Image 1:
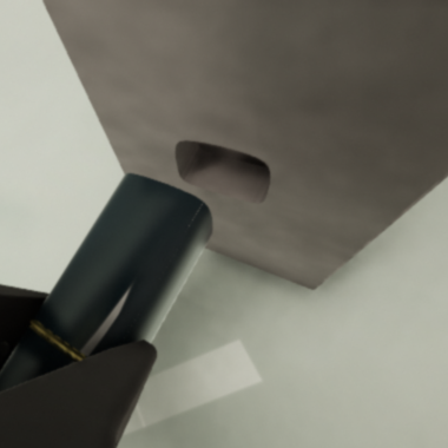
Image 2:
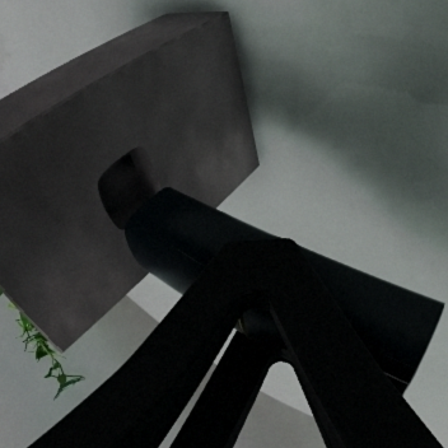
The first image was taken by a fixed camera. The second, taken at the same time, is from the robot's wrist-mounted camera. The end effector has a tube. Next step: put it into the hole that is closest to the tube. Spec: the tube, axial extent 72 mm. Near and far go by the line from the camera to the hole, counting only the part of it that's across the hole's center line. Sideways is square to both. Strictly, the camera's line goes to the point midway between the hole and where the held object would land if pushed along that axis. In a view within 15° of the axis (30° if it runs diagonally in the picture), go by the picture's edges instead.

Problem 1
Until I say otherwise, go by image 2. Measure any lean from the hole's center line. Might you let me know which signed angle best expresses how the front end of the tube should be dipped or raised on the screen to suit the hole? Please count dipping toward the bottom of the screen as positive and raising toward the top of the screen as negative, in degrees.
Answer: +2°
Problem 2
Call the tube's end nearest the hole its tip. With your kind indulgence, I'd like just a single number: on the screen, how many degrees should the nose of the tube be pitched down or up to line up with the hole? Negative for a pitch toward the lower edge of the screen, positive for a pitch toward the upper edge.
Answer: -2°
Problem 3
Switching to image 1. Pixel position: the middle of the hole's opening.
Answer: (219, 172)
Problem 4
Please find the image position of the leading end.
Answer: (168, 203)
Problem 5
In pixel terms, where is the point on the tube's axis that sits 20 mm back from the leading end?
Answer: (122, 280)
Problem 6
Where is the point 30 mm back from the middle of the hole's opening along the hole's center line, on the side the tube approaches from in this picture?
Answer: (160, 286)
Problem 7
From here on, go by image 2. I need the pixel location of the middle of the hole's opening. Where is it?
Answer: (131, 190)
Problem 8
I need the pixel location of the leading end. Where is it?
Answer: (156, 230)
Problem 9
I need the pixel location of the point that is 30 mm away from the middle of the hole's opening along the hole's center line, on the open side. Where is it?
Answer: (207, 225)
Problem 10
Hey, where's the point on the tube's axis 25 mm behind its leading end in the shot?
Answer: (226, 271)
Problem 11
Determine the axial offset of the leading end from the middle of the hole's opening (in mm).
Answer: 13.1
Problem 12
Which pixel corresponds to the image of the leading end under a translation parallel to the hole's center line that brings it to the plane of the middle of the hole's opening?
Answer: (127, 214)
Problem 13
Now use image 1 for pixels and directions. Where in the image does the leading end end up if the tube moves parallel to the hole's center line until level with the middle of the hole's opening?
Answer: (194, 155)
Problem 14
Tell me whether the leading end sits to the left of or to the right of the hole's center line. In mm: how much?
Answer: 7.0 mm left
